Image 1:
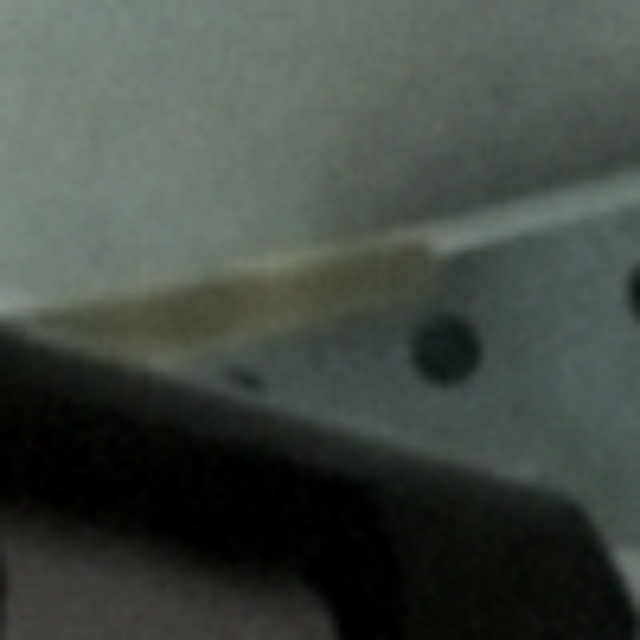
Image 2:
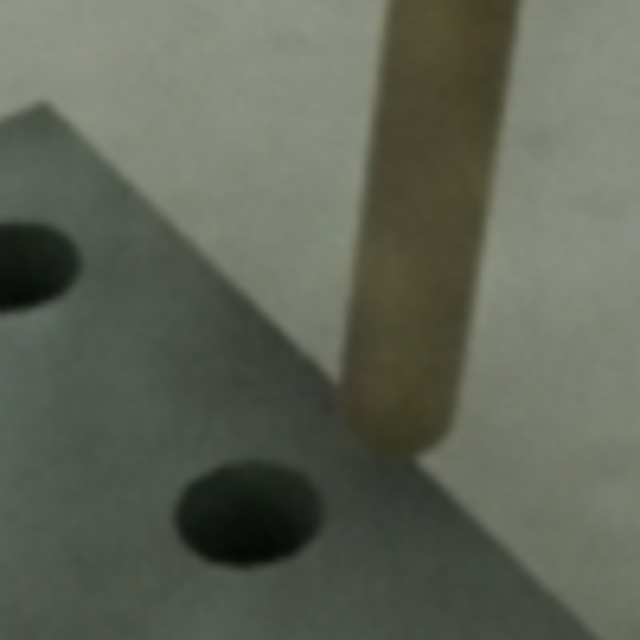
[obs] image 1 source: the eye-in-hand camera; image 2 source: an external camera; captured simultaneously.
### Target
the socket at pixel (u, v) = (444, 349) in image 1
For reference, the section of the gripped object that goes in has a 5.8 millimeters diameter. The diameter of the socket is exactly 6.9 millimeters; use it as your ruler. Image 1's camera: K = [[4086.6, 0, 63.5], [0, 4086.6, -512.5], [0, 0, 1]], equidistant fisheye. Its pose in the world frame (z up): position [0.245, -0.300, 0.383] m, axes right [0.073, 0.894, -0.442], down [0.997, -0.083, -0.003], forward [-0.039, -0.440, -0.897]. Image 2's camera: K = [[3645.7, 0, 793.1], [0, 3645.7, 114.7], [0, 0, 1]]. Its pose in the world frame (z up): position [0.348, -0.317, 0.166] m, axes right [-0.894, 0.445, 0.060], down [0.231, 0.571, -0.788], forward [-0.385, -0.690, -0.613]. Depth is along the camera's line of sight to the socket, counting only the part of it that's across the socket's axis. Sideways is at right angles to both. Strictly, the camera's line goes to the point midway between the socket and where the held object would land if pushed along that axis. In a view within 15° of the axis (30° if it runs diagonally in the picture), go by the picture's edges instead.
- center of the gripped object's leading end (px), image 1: [414, 263]
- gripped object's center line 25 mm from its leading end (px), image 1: [316, 284]
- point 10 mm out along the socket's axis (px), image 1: [403, 371]
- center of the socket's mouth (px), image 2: [249, 513]
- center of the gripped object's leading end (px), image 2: [395, 428]
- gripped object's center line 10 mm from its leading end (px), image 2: [417, 268]
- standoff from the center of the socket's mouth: 0.6 mm
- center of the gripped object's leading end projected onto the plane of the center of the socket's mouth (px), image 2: [395, 438]
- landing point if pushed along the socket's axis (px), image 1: [417, 262]
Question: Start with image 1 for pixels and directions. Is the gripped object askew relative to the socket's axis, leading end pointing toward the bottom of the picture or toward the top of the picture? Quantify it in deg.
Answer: 4° down
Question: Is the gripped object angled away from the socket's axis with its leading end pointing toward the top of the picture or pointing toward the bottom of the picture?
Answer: down
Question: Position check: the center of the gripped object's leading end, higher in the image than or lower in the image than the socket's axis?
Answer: higher
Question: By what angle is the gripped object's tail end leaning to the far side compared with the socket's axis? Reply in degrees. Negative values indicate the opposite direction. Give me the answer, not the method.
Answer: -5
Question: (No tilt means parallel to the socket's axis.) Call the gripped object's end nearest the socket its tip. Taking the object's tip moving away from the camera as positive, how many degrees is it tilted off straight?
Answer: 5°
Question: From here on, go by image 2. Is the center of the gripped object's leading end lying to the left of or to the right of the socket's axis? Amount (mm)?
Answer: 6.8 mm right
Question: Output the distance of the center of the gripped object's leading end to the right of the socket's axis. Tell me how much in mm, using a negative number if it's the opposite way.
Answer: 6.8
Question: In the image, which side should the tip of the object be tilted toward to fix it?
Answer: Right
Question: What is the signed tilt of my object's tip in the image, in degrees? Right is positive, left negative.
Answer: -6°
